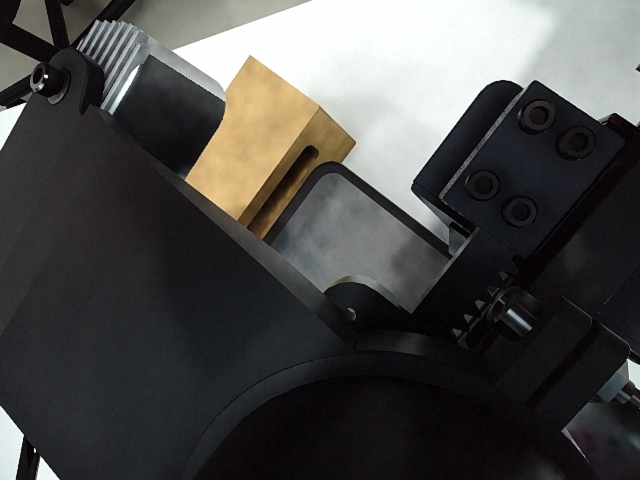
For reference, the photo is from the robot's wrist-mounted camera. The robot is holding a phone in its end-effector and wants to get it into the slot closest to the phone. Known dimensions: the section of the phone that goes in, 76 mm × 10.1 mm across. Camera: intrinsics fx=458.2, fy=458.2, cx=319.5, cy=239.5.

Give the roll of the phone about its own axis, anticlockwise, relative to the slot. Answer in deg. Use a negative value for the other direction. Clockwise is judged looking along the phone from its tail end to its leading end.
0
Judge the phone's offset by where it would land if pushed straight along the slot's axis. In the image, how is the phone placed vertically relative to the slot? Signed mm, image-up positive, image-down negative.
+4.3 mm
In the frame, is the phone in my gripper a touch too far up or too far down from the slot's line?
up
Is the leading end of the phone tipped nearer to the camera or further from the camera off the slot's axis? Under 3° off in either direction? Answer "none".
Further
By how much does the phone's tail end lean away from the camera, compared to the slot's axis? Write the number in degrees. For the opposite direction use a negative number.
-9
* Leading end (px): (279, 222)
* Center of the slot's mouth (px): (262, 219)
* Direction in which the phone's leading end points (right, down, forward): [-0.65, -0.59, 0.47]
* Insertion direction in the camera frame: [-0.71, -0.62, 0.34]
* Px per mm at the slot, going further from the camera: 1.0
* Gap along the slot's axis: 7.5 mm
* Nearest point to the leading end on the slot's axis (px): (273, 229)
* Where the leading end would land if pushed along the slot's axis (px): (268, 212)
